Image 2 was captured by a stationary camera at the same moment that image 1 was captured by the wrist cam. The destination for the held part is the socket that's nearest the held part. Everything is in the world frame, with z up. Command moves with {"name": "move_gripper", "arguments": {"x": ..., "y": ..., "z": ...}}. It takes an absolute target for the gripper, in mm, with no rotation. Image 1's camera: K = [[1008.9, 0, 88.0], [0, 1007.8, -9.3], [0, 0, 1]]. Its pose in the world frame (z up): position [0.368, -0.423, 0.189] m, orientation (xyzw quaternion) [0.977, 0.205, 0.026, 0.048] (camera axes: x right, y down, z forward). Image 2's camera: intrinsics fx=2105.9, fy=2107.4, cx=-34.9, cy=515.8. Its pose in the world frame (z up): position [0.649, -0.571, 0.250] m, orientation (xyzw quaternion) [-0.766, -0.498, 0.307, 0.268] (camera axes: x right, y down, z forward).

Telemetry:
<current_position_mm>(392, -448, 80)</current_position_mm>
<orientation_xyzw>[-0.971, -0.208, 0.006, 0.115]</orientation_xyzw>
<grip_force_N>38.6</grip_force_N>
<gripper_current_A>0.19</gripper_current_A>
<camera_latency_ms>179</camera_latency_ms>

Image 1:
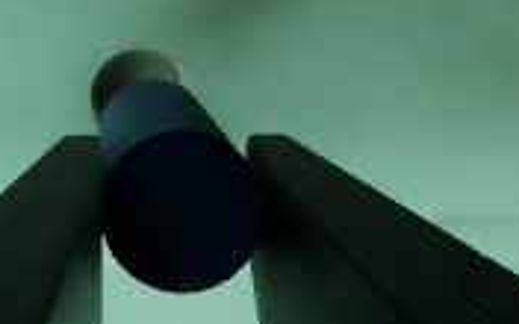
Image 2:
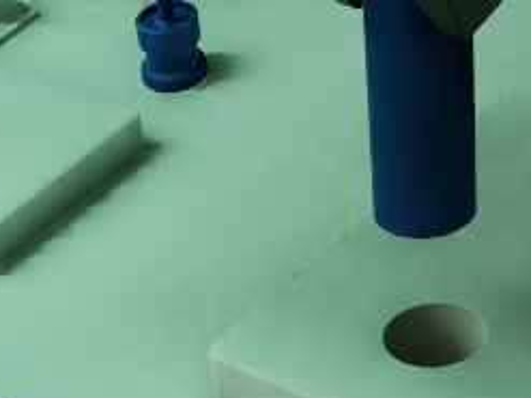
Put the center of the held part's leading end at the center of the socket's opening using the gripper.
{"name": "move_gripper", "arguments": {"x": 392, "y": -448, "z": 55}}

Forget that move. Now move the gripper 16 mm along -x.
{"name": "move_gripper", "arguments": {"x": 376, "y": -448, "z": 80}}

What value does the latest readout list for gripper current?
0.19 A
